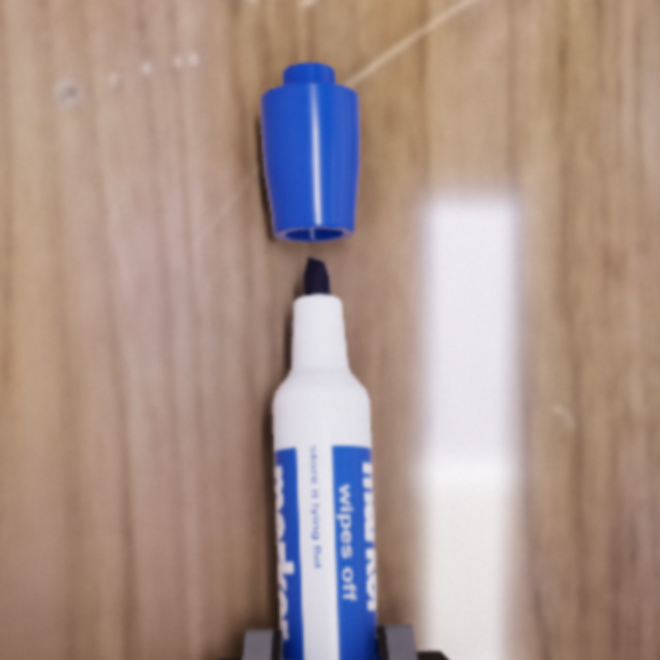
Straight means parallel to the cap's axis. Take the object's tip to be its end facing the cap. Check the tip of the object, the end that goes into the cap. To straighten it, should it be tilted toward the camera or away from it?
Toward the camera
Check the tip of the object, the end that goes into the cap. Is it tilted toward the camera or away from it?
Away from it
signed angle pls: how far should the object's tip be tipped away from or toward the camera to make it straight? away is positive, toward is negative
-7°
